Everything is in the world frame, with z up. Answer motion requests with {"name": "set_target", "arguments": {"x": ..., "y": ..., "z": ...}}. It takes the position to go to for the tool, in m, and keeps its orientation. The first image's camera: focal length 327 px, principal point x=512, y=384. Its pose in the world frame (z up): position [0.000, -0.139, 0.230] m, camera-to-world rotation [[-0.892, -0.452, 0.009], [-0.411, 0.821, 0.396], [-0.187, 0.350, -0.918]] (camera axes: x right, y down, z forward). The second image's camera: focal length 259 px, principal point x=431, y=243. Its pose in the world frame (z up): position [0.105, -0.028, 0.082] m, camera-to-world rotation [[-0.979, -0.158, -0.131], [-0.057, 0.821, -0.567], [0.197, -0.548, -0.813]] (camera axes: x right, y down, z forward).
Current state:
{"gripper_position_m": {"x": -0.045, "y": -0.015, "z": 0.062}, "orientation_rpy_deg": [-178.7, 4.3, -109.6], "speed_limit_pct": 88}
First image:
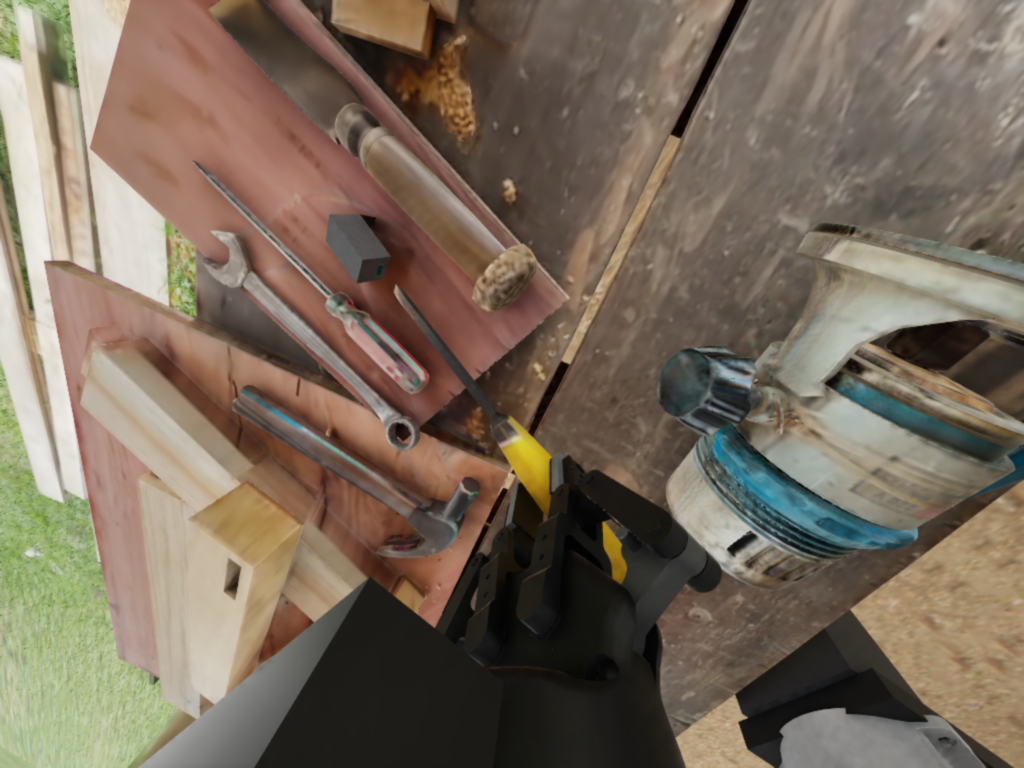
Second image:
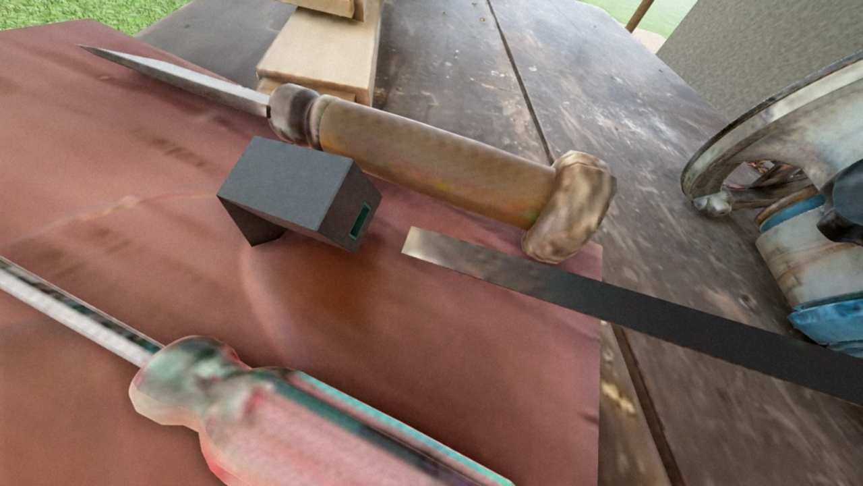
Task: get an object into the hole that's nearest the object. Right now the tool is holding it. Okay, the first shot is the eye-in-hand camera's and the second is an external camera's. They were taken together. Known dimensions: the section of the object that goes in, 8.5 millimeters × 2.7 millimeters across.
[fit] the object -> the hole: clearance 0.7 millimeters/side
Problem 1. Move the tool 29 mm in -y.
{"name": "set_target", "arguments": {"x": -0.045, "y": -0.044, "z": 0.062}}
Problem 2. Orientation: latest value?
[-178.7, 4.3, -109.6]
